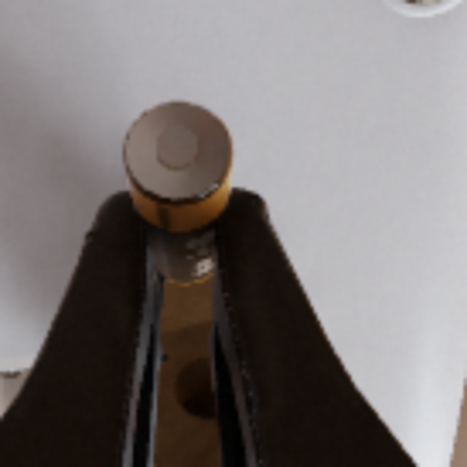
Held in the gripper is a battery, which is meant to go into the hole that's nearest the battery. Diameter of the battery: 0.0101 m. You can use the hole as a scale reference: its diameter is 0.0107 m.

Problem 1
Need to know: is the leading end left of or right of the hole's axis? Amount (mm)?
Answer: Left, 2.1 mm
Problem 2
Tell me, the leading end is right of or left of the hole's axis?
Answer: Left
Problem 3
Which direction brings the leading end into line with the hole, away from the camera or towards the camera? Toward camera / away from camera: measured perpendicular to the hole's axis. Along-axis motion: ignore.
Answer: Towards
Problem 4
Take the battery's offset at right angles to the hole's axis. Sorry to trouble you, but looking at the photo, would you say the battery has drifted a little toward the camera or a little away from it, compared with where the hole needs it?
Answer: away
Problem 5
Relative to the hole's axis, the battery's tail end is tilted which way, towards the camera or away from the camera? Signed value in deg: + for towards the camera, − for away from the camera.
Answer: +20
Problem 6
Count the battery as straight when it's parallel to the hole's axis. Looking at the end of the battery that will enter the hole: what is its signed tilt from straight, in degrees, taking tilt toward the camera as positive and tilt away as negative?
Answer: -20°
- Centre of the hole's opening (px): [209, 387]
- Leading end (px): [186, 249]
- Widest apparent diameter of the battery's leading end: 76 px
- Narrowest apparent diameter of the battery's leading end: 72 px
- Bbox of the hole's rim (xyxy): [174, 356, 245, 418]
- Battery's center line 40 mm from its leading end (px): [178, 161]
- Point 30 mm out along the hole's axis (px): [205, 295]
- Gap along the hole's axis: 28.1 mm
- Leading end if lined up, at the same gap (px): [205, 302]
